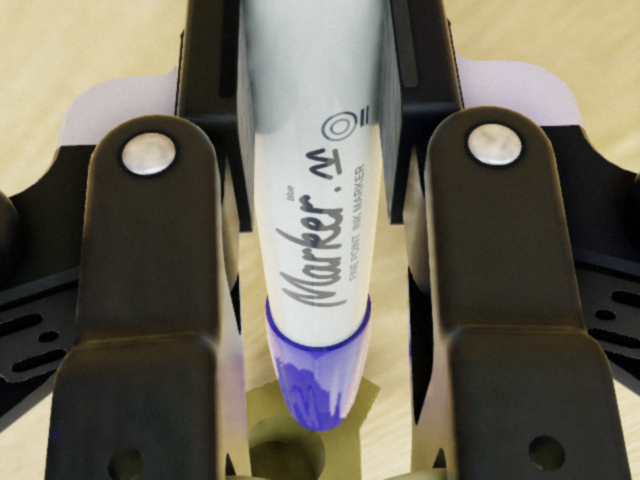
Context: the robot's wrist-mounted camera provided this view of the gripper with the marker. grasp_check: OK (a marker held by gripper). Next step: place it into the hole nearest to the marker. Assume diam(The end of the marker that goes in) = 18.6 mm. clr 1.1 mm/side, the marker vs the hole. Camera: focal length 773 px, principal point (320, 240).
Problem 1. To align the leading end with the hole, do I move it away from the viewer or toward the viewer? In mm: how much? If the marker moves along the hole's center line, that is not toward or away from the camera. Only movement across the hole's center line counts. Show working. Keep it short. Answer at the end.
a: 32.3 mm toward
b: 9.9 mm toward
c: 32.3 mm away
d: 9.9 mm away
Leading end at (319, 402), hole at (284, 453)
Gap along the axis ≈ 11.3 mm
Pushed straight in, it lands at (311, 424)
Its miss has a component of 35.9 px away from the viewer
Scale that way ≈ 3.63 px/mm
Offset = 35.9 / 3.63 = 9.9 mm
=> b
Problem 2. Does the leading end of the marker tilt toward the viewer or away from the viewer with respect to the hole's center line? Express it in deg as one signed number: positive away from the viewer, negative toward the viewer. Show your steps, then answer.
Leading end at (319, 402)
50 mm back along its center line: (318, 288)
If it were straight, that would be at (364, 274)
The difference has a component of 25.2 px toward the viewer
At about 3.94 px/mm, that's 25.2 / 3.94 = 6.4 mm
Its back end leans asin(6.4 / 50) = 7° that way, so its leading end points away from the viewer
=> 7
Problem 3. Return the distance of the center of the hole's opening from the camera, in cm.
19.7 cm
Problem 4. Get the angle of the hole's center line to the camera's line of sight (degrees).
27
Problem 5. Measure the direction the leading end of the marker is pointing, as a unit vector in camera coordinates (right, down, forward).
[0.01, 0.60, 0.80]
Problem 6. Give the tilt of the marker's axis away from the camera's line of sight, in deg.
25
